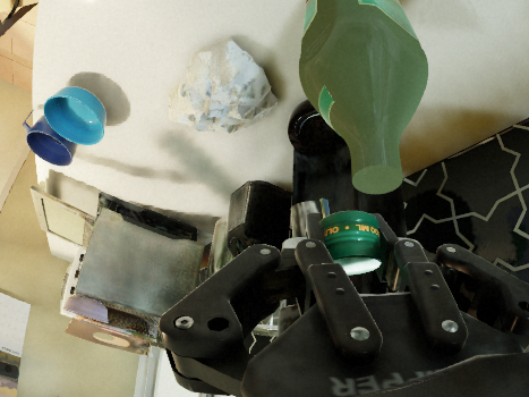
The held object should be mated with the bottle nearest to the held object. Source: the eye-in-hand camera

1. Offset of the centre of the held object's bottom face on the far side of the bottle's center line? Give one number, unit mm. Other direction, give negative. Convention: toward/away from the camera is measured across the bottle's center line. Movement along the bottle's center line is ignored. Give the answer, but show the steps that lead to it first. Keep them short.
Leading end at [347, 223], bottle at [377, 180]
Gap along the axis ≈ 14.5 mm
Pushed straight on, it lands at [347, 199]
Its miss has a component of 17.0 px away from the camera
Scale that way ≈ 1.06 px/mm
Offset = 17.0 / 1.06 = 16.0 mm
Final answer: 16.0
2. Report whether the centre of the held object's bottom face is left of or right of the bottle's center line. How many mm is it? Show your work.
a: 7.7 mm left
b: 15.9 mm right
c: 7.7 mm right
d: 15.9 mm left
Leading end at [347, 223], bottle at [377, 180]
Gap along the axis ≈ 14.5 mm
Pushed straight on, it lands at [347, 199]
Its miss has a component of 30.9 px left
Scale that way ≈ 1.94 px/mm
Offset = 30.9 / 1.94 = 15.9 mm
Final answer: d
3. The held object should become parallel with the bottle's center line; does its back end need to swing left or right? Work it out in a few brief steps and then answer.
Leading end at [347, 223]
20 mm back along its center line: [350, 260]
If it were straight, that would be at [347, 260]
The difference has a component of 2.7 px right
At about 2.05 px/mm, that's 2.7 / 2.05 = 1.3 mm
Its back end leans asin(1.3 / 20) = 4° that way, so its leading end points left
Final answer: left
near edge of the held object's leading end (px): [345, 209]
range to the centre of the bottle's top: 15.2 cm
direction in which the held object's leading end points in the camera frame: [0.02, -0.88, 0.47]
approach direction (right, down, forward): [0.09, -0.87, 0.48]
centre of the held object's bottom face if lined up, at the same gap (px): [379, 206]
